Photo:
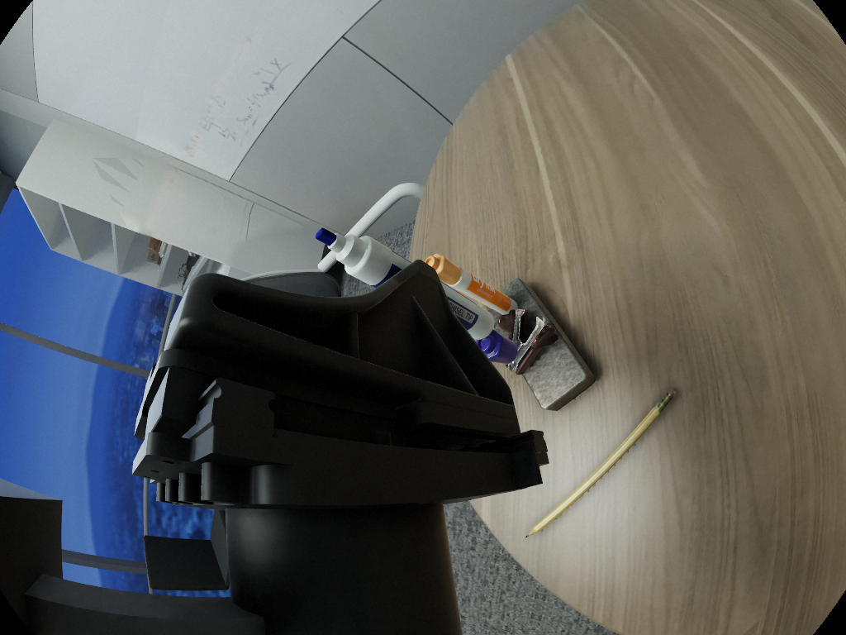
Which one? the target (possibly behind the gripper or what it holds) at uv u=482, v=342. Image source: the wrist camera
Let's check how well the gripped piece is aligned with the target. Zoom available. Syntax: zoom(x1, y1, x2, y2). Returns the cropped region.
zoom(410, 280, 510, 380)
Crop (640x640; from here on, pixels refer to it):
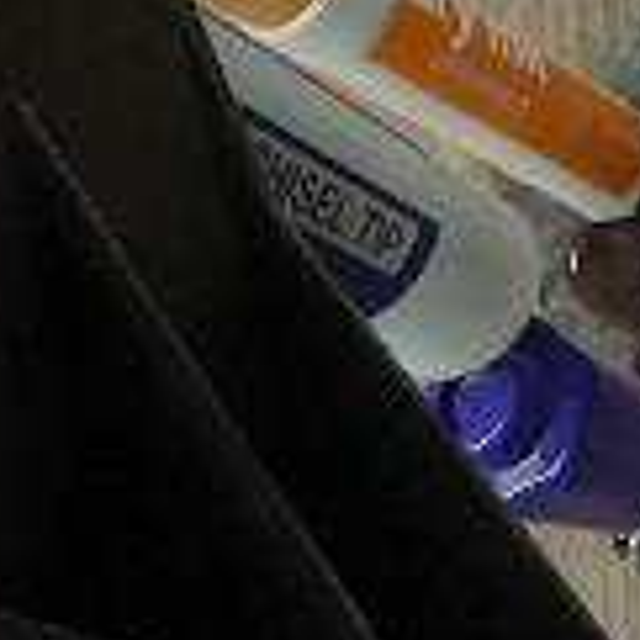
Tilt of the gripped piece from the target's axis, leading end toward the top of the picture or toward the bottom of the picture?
down
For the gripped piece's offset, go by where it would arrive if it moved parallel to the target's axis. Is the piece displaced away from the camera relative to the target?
Yes
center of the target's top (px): [467, 398]
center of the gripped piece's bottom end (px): [459, 287]
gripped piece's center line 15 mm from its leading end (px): [364, 232]
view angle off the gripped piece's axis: 39 degrees
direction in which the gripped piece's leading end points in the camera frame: [0.66, 0.33, 0.67]
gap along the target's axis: 4 mm
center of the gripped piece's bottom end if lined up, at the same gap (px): [444, 389]
